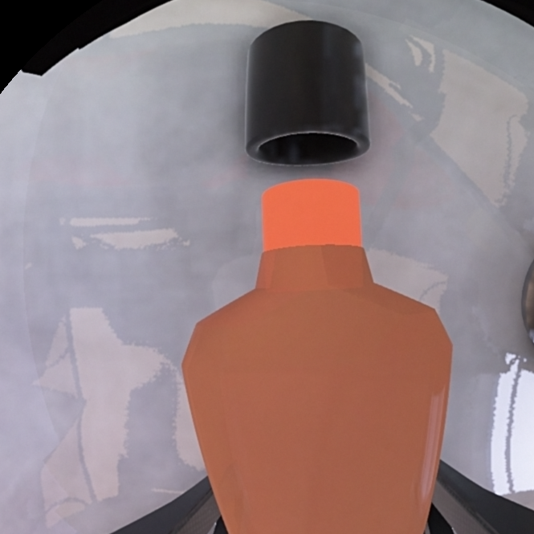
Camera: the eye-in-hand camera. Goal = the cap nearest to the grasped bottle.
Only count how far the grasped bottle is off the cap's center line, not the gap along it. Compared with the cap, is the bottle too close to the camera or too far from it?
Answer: Too close

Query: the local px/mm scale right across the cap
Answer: 4.1

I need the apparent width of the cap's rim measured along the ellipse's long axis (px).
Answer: 100 px

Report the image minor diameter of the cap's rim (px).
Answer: 30 px

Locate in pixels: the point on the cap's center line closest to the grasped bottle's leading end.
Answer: (309, 196)

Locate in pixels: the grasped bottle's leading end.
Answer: (310, 194)

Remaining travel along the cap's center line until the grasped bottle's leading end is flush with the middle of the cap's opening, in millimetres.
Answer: 12 mm

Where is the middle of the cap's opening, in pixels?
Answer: (308, 151)

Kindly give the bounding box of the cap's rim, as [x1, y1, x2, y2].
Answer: [257, 133, 357, 163]

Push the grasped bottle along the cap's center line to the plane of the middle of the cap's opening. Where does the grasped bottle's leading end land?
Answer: (308, 148)

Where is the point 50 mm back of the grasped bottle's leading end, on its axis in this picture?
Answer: (320, 394)

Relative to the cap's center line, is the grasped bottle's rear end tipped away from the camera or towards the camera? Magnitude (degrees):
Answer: Towards, 7.3°

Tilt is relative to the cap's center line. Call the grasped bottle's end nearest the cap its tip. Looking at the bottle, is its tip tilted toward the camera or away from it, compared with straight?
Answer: away
